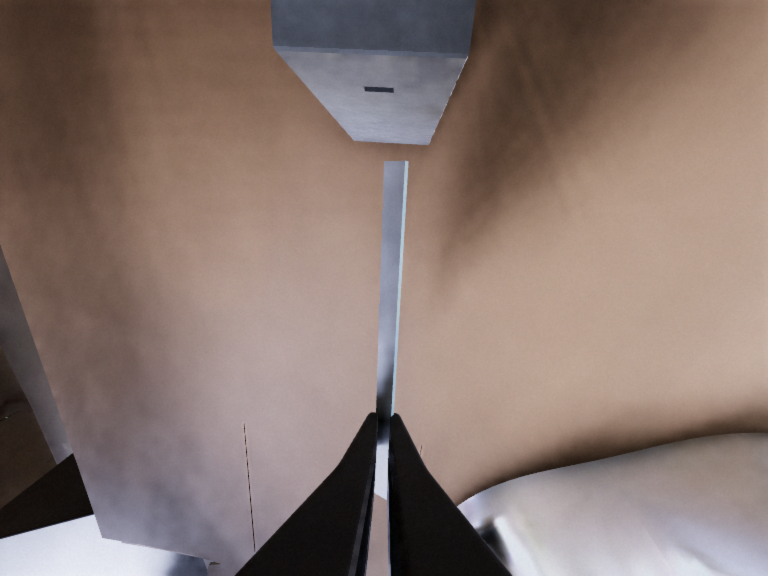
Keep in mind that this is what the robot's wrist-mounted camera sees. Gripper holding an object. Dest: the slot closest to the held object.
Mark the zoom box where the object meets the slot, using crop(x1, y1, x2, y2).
crop(310, 30, 580, 300)
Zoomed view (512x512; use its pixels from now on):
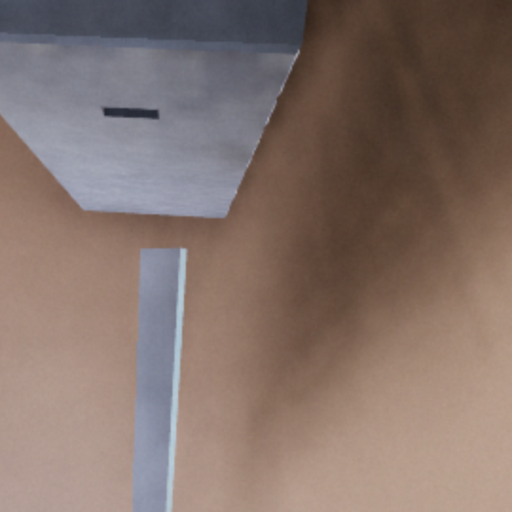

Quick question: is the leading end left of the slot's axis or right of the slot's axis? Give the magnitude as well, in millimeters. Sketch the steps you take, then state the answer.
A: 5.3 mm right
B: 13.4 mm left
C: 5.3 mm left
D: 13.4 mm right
Leading end at (163, 249), slot at (130, 113)
Gap along the axis ≈ 15.6 mm
Pushed straight in, it lands at (172, 114)
Its miss has a component of 42.3 px right
Scale that way ≈ 7.91 px/mm
Offset = 42.3 / 7.91 = 5.3 mm
Answer: A

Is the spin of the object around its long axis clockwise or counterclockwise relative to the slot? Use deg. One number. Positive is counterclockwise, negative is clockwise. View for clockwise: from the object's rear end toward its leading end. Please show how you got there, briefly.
Across its leading end, its midline runs from (143, 249) to (183, 248)
Matched to the slot, that would run from (141, 248) to (185, 249)
So it's rolled about 25° counterclockwise
Answer: 25

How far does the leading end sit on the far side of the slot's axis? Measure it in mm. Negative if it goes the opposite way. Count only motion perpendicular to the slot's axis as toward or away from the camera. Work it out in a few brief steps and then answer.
Leading end at (163, 249), slot at (130, 113)
Gap along the axis ≈ 15.6 mm
Pushed straight in, it lands at (172, 114)
Its miss has a component of 1.8 px toward the camera
Scale that way ≈ 2.92 px/mm
Offset = 1.8 / 2.92 = 0.6 mm
Answer: -0.6
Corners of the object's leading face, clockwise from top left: (140, 248), (180, 247), (186, 249), (147, 250)
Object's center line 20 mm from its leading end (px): (156, 397)
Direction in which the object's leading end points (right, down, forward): [0.04, -0.95, -0.32]
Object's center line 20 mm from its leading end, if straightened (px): (153, 397)
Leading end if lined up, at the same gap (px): (124, 247)
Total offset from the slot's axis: 5.4 mm
